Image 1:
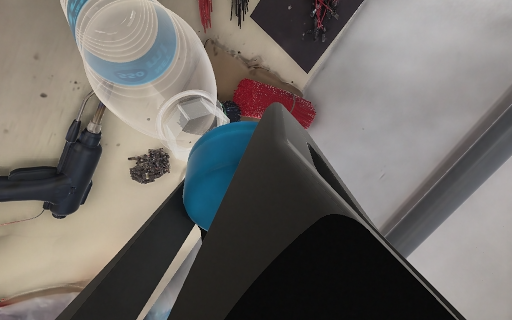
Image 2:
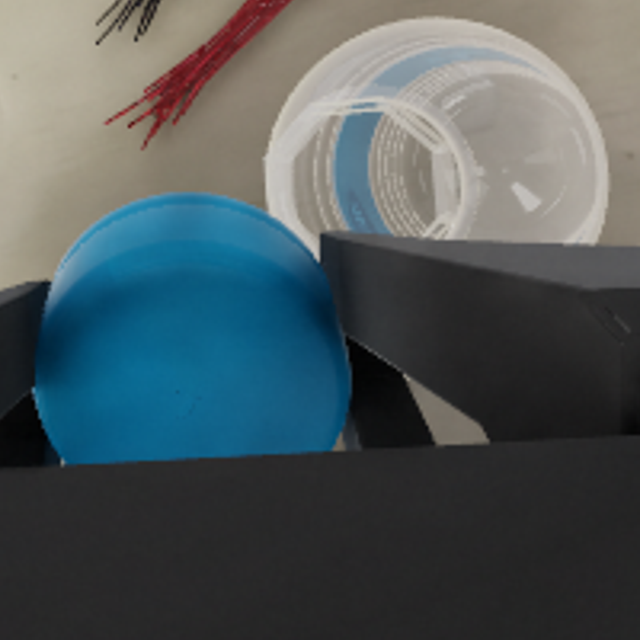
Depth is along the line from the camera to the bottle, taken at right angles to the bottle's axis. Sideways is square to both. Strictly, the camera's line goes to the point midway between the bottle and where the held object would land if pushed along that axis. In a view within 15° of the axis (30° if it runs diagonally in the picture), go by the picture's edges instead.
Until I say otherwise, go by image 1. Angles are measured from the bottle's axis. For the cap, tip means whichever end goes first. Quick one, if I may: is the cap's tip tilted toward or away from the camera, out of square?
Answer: Away
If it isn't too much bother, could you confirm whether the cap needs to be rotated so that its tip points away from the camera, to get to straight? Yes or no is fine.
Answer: No
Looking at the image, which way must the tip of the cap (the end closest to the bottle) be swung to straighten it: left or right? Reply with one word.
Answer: left
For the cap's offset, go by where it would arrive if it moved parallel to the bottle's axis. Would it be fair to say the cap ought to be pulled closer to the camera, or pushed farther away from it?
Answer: pushed
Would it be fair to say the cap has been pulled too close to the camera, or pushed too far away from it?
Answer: pulled
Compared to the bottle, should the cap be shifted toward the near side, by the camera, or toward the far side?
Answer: Toward the far side, 16.6 mm.
